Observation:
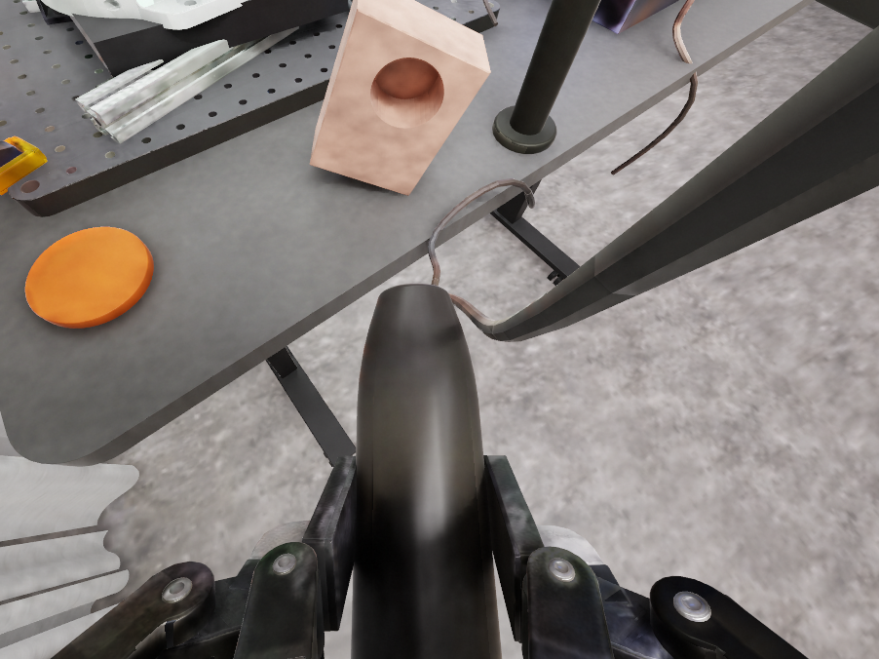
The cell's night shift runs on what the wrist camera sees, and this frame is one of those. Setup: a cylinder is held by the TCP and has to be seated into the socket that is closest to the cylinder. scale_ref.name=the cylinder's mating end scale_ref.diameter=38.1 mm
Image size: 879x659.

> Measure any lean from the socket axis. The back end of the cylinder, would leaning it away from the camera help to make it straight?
No
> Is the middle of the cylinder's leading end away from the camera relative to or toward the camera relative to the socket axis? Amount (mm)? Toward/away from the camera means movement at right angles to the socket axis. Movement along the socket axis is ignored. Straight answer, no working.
7.8 mm toward
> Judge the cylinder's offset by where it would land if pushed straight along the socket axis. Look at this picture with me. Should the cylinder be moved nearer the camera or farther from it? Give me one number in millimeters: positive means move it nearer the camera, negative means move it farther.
-7.8 mm
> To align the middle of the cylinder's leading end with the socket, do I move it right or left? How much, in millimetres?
0.6 mm left
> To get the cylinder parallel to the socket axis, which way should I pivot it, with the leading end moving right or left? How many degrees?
0.0°
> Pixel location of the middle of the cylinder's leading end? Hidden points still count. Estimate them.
(413, 293)
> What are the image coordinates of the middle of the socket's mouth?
(407, 95)
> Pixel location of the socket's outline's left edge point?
(369, 98)
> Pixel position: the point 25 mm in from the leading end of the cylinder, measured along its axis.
(415, 363)
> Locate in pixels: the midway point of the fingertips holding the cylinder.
(420, 484)
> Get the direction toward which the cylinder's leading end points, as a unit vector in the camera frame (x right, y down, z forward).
[0.00, -0.93, 0.36]
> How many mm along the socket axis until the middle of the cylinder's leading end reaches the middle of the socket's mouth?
129.4 mm
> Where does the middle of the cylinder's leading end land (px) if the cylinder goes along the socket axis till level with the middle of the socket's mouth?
(407, 82)
